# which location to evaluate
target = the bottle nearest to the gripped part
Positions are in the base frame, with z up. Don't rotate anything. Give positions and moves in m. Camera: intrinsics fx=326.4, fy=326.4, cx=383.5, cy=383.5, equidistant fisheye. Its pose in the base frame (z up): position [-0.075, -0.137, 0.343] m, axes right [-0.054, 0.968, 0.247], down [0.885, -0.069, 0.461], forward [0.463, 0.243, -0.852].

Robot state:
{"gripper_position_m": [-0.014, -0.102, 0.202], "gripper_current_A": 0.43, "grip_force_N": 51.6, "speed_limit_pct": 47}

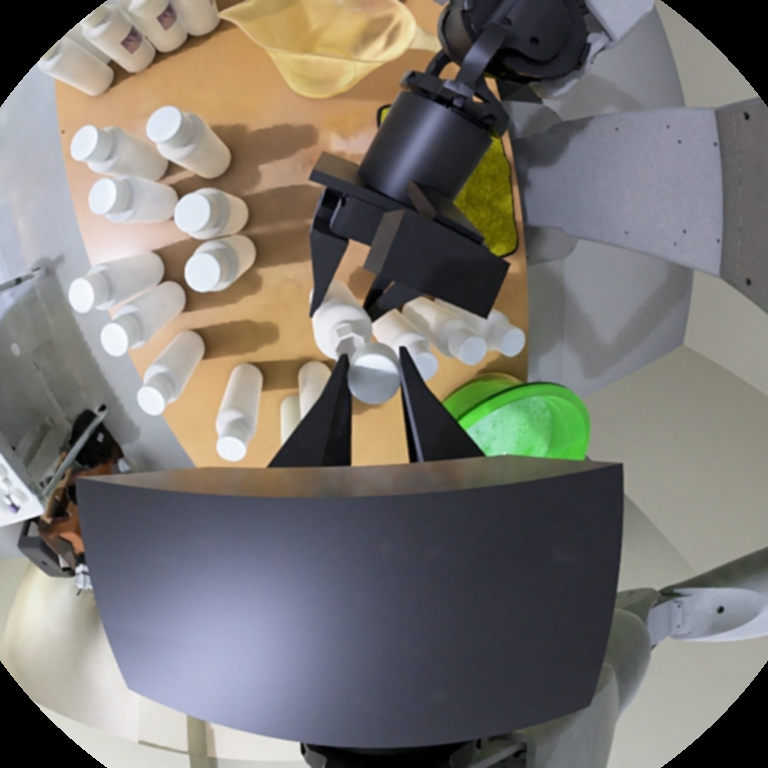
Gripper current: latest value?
0.43 A

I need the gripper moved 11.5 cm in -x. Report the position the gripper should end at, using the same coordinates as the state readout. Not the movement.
[-0.129, -0.102, 0.202]

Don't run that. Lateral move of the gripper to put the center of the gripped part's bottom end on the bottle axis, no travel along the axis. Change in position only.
[-0.005, -0.011, 0.000]
